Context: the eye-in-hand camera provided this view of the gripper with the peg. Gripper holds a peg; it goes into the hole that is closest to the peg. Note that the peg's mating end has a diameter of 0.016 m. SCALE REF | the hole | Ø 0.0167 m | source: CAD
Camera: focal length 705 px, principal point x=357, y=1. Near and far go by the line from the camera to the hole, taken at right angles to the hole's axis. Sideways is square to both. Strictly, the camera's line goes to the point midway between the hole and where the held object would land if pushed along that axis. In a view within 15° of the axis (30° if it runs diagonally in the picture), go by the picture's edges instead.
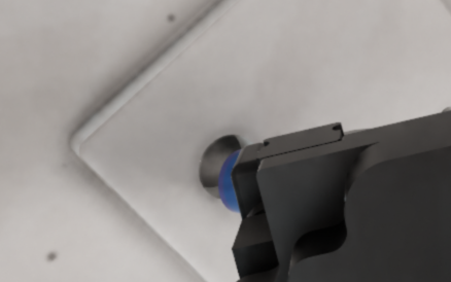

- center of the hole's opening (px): x=230, y=166
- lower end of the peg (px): x=241, y=180
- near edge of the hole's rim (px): x=204, y=152
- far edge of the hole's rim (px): x=255, y=181
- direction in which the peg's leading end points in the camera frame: [-0.78, 0.10, 0.62]
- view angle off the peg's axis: 42 degrees
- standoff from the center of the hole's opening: 5.8 mm
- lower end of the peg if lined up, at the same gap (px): x=238, y=171

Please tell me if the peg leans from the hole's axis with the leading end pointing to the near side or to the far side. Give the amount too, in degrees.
15 degrees to the near side

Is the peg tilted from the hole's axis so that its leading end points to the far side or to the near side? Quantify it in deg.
15 degrees to the near side

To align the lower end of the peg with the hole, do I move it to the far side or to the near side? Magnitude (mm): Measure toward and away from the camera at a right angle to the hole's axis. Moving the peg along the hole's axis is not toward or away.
2.0 mm to the near side

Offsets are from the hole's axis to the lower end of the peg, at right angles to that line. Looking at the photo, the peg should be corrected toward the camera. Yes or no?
Yes

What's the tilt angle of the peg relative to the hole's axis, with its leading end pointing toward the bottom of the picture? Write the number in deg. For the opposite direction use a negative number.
16

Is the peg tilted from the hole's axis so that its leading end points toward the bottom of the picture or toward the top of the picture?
down
